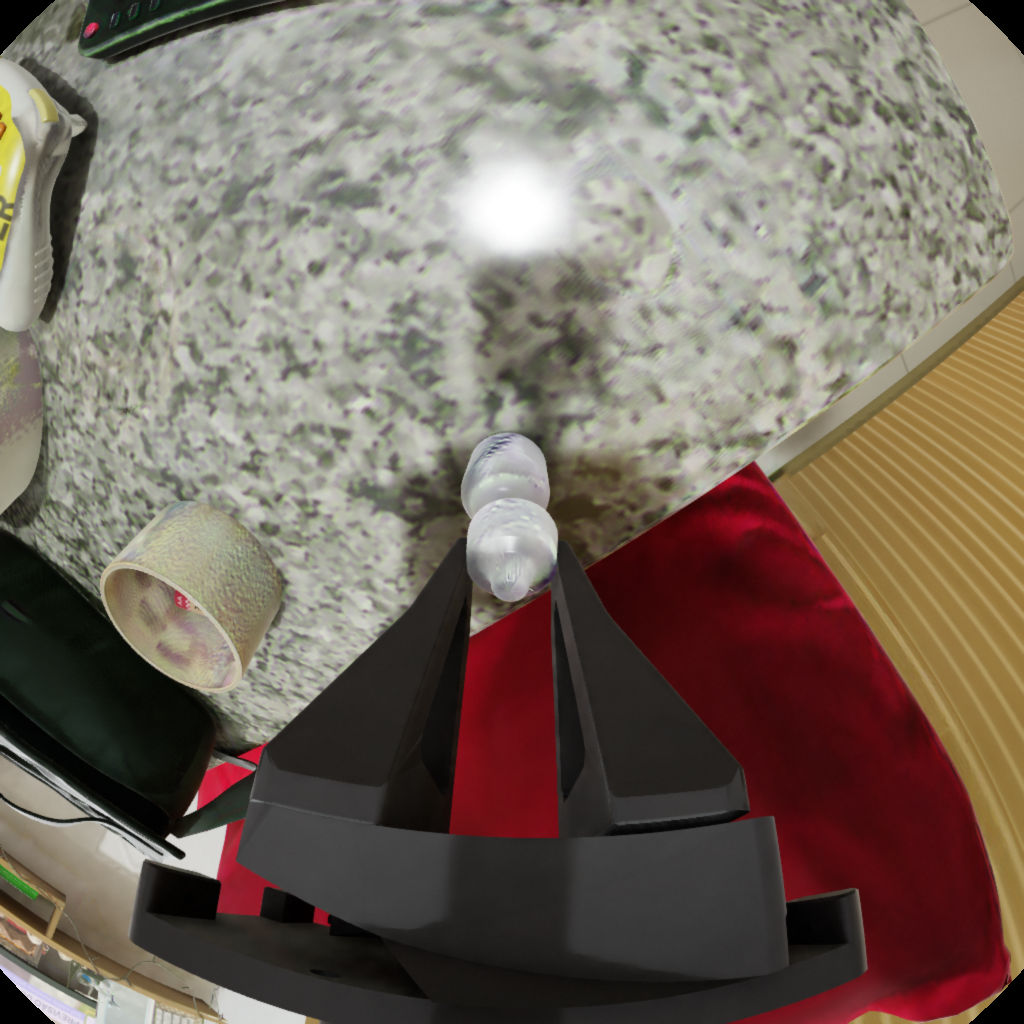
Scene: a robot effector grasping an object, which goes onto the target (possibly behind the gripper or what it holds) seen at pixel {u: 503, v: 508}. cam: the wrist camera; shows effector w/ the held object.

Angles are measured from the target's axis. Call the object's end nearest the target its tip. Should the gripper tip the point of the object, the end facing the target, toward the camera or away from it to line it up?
Away from it
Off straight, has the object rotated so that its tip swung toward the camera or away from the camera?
Toward the camera
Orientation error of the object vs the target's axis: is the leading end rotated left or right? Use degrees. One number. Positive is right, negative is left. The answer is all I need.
-0.4
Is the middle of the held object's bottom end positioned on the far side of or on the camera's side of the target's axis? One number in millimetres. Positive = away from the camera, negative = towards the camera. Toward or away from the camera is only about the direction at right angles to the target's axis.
-9.7
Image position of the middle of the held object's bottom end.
[512, 533]
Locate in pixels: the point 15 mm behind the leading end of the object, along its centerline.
[510, 573]
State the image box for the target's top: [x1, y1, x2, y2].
[477, 485, 530, 531]
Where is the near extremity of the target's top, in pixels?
[505, 485]
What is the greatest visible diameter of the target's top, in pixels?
54
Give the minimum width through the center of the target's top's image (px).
45
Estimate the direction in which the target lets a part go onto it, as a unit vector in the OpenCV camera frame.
[0.04, -0.53, 0.84]
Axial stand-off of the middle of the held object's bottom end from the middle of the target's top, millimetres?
26.8 mm
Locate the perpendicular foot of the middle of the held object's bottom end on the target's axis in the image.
[498, 561]
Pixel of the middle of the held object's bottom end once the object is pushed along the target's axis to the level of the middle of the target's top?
[516, 482]
